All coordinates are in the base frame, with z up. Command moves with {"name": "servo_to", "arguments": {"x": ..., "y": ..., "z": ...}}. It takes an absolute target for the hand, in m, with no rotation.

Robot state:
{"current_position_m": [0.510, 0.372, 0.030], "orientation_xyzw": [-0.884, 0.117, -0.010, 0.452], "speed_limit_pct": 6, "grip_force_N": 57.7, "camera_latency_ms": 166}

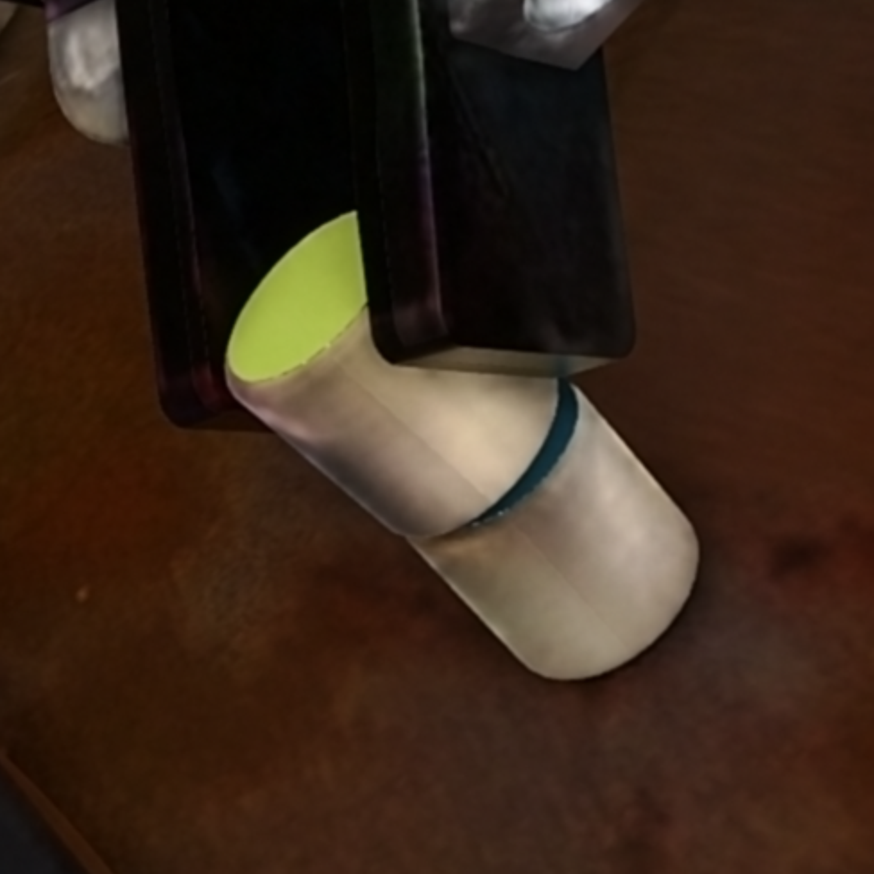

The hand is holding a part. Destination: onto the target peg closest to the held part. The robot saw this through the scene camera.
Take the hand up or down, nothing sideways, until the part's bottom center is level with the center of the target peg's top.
{"name": "servo_to", "arguments": {"x": 0.510, "y": 0.372, "z": 0.028}}
